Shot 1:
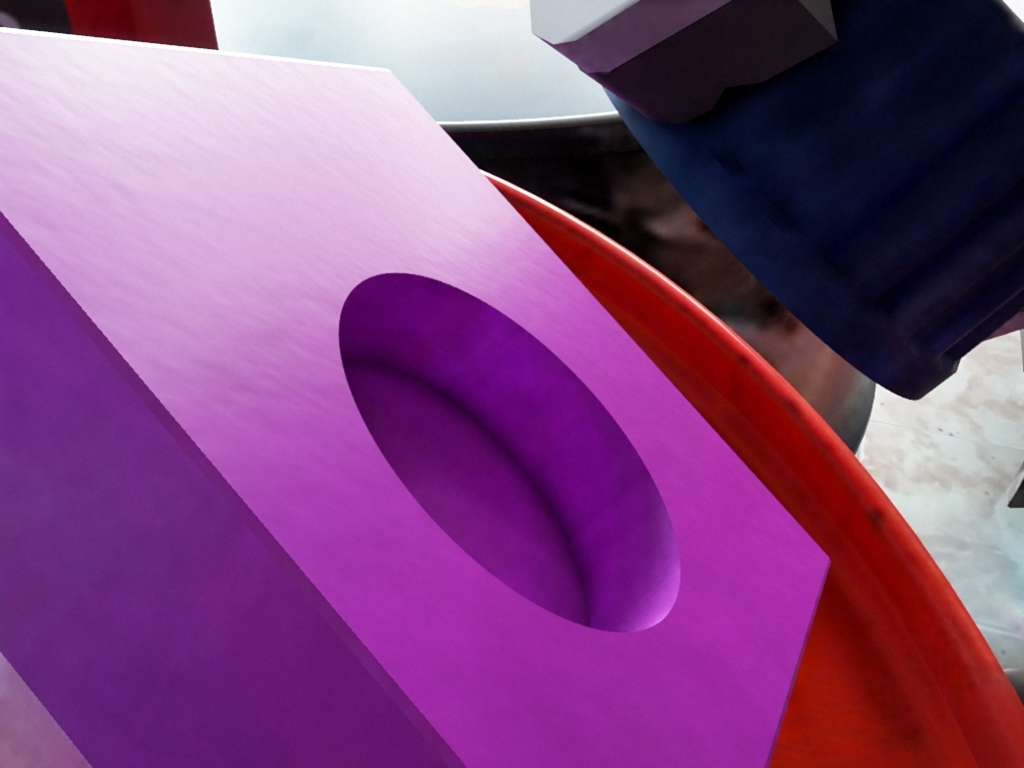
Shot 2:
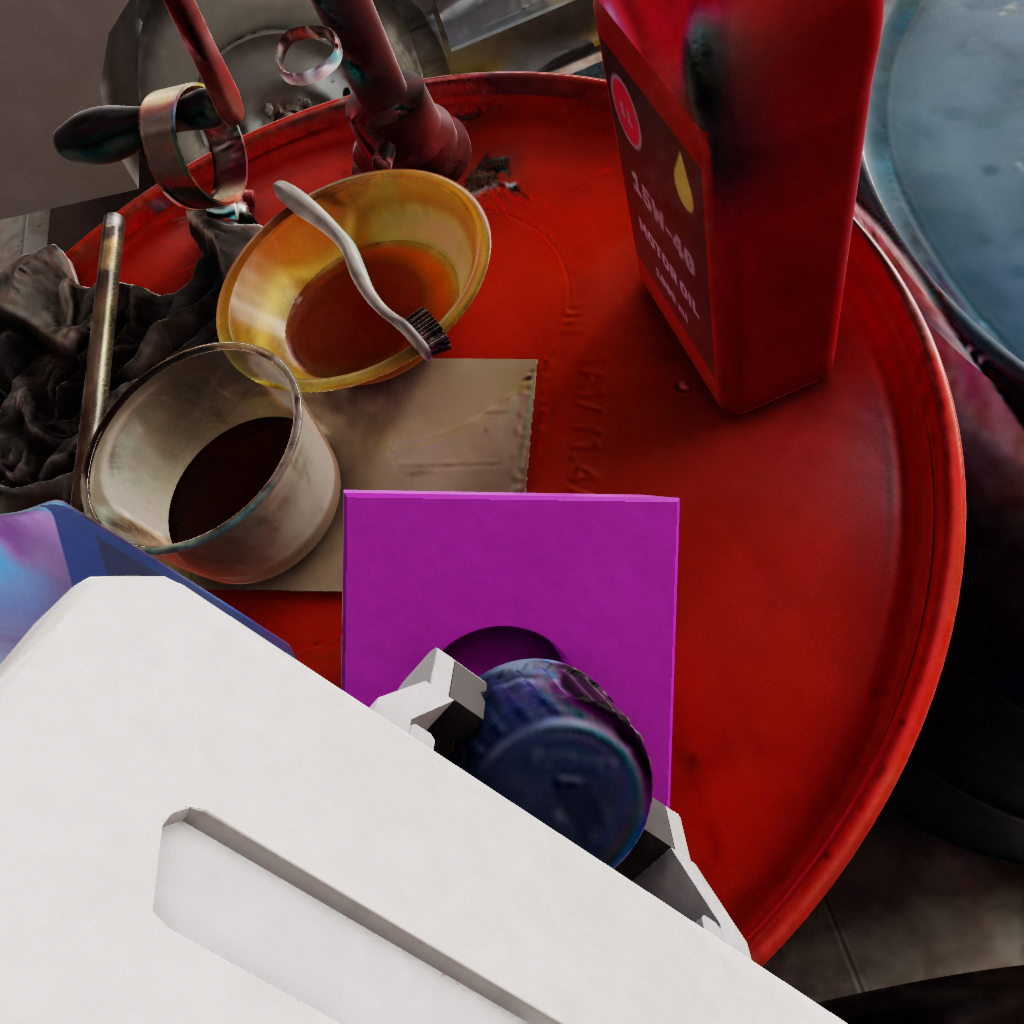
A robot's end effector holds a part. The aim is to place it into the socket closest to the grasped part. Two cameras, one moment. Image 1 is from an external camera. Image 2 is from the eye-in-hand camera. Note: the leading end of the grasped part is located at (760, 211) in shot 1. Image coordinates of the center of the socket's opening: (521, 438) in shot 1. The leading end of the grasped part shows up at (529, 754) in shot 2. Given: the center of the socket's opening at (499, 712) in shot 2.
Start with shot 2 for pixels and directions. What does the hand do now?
It's lined up and straight, so slide it straight in.
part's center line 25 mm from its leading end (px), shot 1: (967, 24)
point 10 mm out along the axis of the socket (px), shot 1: (581, 383)
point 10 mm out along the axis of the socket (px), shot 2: (506, 722)
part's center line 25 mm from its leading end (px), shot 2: (556, 795)
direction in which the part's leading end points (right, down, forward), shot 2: [-0.21, -0.07, 0.97]
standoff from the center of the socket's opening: 36.9 mm
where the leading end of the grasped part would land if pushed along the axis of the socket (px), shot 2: (500, 711)
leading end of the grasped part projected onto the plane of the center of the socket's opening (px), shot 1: (520, 435)
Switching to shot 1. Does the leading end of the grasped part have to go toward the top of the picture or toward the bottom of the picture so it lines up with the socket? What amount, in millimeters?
down, 0.4 mm
